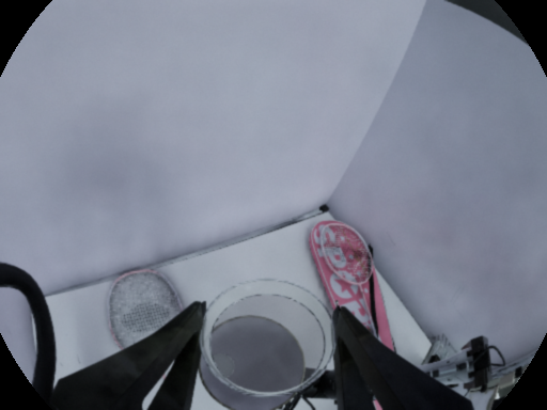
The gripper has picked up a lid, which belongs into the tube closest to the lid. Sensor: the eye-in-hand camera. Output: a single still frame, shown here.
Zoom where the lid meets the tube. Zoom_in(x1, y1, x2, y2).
zoom_in(120, 200, 330, 410)
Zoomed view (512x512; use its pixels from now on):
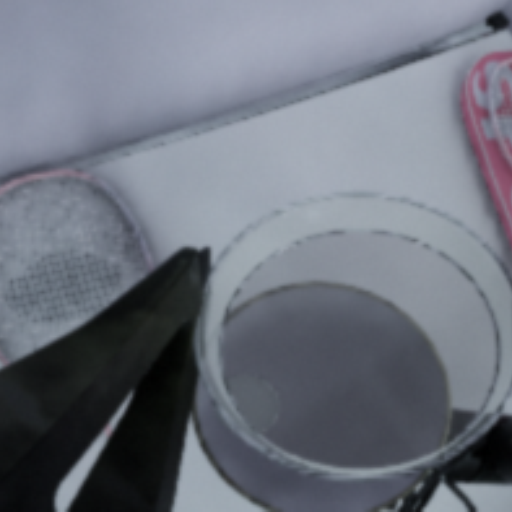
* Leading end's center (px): (359, 341)
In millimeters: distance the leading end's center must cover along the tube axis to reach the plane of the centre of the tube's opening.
Unclear from nearly end-on: roughly 10 to 24 mm. A side view would help.
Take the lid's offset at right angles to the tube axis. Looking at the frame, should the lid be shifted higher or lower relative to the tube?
Lower
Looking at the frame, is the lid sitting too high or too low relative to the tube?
Too high
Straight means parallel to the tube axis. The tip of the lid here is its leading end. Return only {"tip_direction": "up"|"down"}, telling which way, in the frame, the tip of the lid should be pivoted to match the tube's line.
{"tip_direction": "up"}
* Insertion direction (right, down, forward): [-0.27, 0.69, 0.67]
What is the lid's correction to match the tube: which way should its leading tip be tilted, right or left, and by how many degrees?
Left, 14 degrees
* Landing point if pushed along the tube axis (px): (340, 351)
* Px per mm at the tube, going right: 4.1
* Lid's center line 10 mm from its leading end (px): (359, 325)
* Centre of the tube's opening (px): (326, 401)
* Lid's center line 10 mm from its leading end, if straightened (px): (372, 335)
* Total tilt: 19°
